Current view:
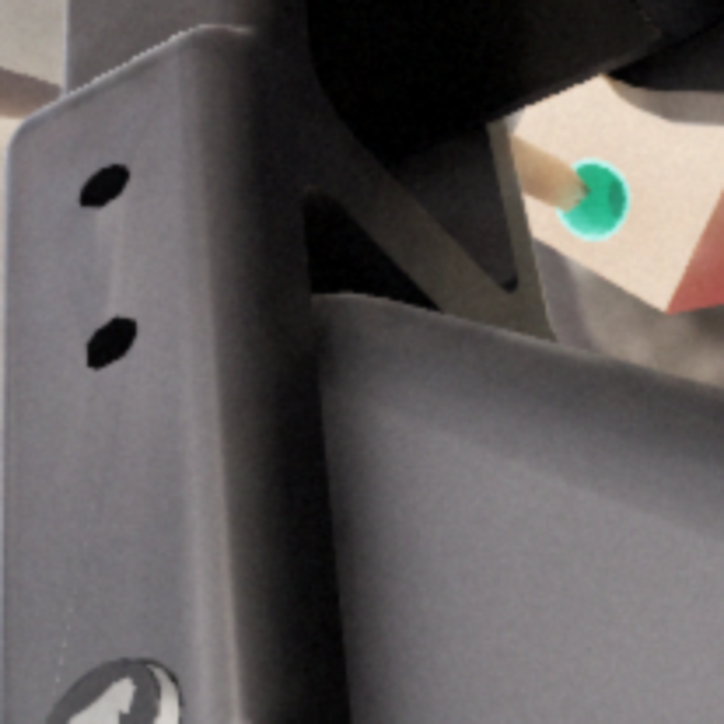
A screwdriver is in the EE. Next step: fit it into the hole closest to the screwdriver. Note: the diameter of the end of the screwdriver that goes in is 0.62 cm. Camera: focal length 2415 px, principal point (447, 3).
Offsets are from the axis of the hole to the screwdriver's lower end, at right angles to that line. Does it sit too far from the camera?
Yes.
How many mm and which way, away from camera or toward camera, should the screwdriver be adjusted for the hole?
0.9 mm toward the camera.
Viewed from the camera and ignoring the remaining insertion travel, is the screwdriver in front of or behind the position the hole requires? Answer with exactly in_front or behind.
behind
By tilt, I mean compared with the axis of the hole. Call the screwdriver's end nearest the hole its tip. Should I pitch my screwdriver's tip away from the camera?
No.
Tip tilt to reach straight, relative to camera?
8.4° toward the camera.
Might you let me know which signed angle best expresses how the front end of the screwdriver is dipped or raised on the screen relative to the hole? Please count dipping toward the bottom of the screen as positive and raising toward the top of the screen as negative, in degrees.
+8.8°
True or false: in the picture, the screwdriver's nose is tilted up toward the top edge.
False
